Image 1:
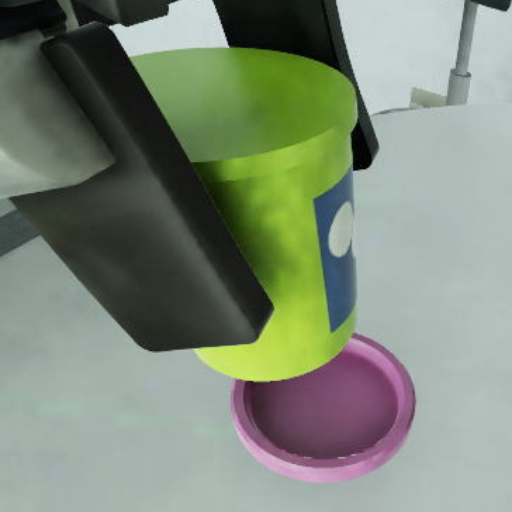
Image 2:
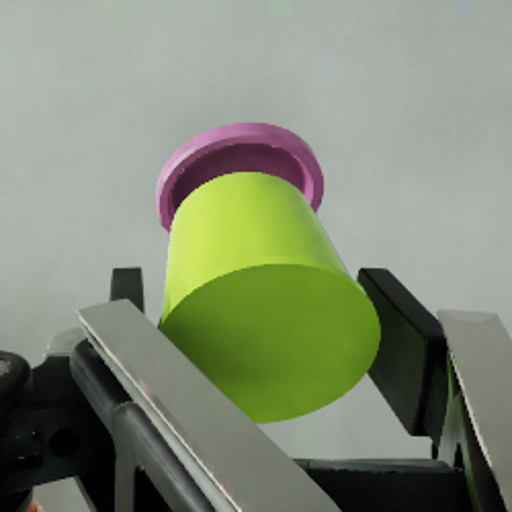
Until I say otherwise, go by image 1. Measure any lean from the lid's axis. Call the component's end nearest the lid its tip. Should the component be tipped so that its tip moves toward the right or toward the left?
Its tip should move toward the left.

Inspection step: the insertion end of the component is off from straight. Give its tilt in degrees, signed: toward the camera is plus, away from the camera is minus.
4°

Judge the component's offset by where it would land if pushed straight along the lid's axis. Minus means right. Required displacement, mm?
-9.4 mm

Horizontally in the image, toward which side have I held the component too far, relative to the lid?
The left.
